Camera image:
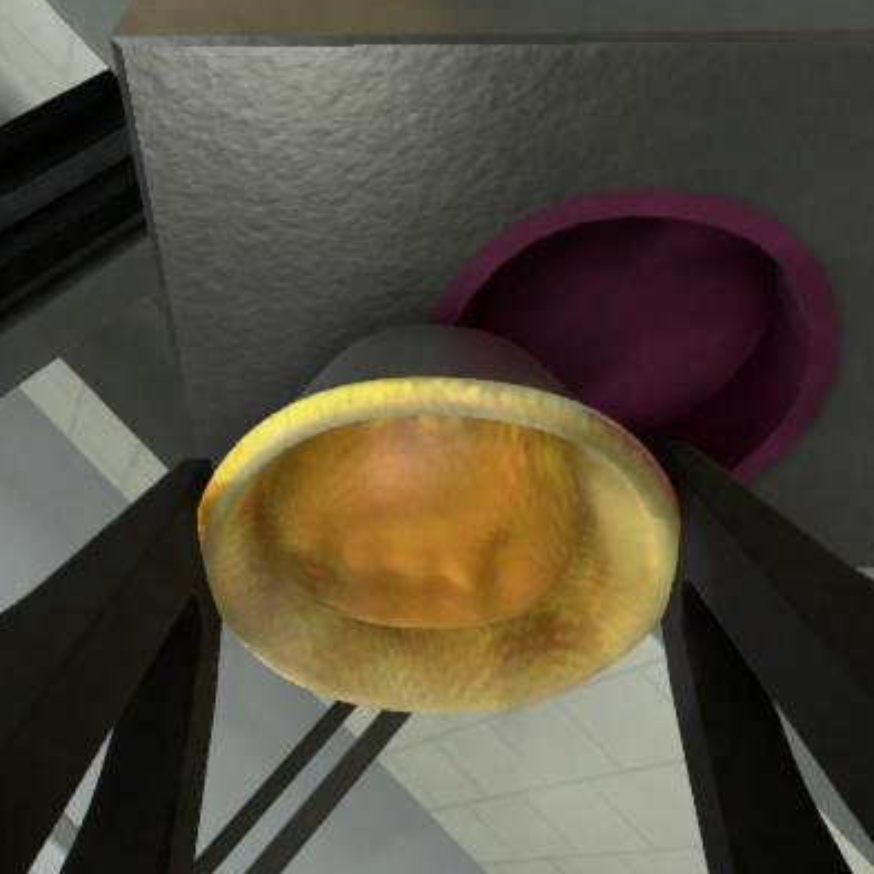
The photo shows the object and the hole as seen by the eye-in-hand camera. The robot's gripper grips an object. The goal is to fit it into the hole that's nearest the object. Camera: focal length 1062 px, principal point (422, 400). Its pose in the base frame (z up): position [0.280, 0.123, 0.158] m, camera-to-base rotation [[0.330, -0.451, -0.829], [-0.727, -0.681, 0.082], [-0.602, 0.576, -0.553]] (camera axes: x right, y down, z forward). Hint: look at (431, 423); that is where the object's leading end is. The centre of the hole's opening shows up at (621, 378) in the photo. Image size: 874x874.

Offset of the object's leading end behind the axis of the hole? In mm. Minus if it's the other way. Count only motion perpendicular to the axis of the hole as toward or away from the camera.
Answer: 0.1

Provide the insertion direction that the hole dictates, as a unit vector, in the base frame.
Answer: [-0.36, 0.50, -0.79]

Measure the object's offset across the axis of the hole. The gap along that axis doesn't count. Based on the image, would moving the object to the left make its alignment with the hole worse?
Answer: Yes

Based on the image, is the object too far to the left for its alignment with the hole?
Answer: Yes

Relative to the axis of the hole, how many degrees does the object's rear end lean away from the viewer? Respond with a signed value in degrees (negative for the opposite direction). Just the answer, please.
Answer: 1

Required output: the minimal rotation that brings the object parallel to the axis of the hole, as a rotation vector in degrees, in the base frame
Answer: [-1, 0, 1]

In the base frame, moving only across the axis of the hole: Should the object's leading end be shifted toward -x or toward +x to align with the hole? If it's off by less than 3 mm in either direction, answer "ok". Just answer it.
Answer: +x
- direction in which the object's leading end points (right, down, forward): [-0.02, -0.65, 0.76]
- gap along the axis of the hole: 3.8 mm
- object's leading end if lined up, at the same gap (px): (626, 398)
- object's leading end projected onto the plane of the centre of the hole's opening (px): (430, 403)
